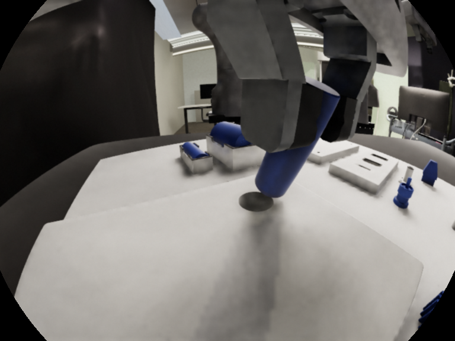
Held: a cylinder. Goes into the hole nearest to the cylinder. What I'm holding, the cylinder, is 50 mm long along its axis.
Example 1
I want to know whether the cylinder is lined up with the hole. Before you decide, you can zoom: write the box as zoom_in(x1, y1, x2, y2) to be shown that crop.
zoom_in(220, 130, 350, 260)
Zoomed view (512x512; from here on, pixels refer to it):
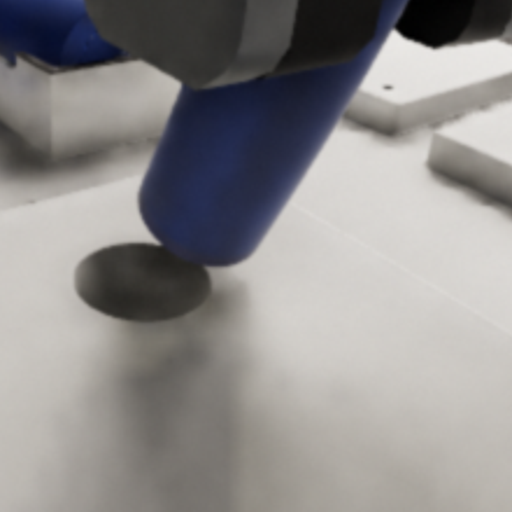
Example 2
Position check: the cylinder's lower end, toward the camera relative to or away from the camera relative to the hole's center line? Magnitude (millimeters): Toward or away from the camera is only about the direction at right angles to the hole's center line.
Away, 4.1 mm
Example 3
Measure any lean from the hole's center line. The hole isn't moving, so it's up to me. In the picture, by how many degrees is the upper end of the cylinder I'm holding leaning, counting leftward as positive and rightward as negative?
-15°
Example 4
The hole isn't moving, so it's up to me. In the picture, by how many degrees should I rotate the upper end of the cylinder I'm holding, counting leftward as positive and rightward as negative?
15°
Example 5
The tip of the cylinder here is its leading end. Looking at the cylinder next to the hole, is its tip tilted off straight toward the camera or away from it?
Its tip is tilted off away from the camera.
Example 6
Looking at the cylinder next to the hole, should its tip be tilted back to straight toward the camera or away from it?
Its tip should be tilted back toward the camera.
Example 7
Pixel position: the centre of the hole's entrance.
(141, 278)
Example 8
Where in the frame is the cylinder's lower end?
(200, 213)
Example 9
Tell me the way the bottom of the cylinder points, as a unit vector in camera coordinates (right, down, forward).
[-0.16, 0.68, 0.72]
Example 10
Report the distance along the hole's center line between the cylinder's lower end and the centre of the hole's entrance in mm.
7.3 mm
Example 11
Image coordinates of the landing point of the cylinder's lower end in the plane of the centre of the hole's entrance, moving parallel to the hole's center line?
(195, 264)
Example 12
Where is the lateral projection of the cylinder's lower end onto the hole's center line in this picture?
(145, 226)
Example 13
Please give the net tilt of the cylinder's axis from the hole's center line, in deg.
25°
